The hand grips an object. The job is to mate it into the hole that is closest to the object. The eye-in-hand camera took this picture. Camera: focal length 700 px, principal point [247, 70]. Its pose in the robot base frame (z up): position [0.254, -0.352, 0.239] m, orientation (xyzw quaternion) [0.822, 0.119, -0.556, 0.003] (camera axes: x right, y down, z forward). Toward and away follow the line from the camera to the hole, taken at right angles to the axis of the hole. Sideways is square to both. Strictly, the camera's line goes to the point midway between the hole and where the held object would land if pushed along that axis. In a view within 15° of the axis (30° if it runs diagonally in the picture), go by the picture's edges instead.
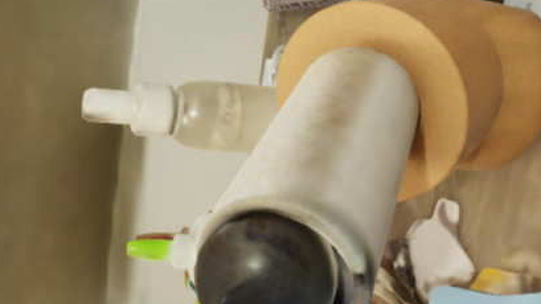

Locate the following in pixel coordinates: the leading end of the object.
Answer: [358, 102]
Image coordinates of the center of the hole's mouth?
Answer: [363, 105]
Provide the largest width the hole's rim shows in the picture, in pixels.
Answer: 119 px
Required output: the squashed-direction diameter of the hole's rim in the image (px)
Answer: 103 px
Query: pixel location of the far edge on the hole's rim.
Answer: [320, 130]
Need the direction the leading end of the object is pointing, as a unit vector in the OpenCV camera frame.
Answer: [0.30, -0.36, 0.88]
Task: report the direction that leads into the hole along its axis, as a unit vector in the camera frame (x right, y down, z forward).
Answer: [0.57, -0.22, 0.79]
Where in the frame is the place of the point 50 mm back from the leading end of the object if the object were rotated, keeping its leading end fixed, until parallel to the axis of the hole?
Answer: [280, 146]
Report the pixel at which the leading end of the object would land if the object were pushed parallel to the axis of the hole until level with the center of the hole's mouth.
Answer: [367, 96]
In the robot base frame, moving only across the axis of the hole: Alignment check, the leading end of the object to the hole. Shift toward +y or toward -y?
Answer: -y
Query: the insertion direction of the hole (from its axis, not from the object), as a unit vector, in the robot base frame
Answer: [-0.57, 0.21, -0.79]
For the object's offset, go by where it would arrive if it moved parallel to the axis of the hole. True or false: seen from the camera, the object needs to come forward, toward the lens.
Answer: False
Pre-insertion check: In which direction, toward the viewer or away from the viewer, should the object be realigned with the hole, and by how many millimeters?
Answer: Away from the viewer, 3.4 mm
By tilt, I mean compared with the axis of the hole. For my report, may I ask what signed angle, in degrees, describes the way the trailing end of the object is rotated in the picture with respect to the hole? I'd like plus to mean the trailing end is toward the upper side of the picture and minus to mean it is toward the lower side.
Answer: -15°
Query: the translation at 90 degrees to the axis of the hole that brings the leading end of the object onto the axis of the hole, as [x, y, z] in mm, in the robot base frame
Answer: [-1.5, -3.6, 0.1]
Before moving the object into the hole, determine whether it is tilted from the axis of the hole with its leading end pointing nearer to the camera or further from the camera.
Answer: Further
